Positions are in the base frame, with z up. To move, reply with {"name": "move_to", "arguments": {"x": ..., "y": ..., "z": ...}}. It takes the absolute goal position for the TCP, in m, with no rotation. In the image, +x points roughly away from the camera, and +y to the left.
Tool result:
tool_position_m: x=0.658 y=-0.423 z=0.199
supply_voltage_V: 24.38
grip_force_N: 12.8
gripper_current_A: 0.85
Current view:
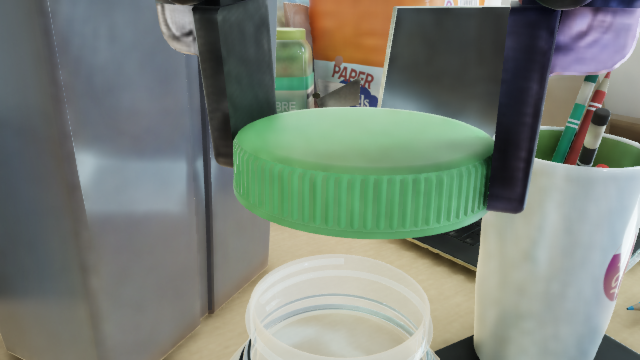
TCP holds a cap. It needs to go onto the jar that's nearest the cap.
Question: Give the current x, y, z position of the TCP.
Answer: x=0.658 y=-0.423 z=0.199
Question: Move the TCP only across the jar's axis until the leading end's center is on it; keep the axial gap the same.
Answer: {"name": "move_to", "arguments": {"x": 0.661, "y": -0.419, "z": 0.199}}
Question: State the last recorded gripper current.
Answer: 0.85 A
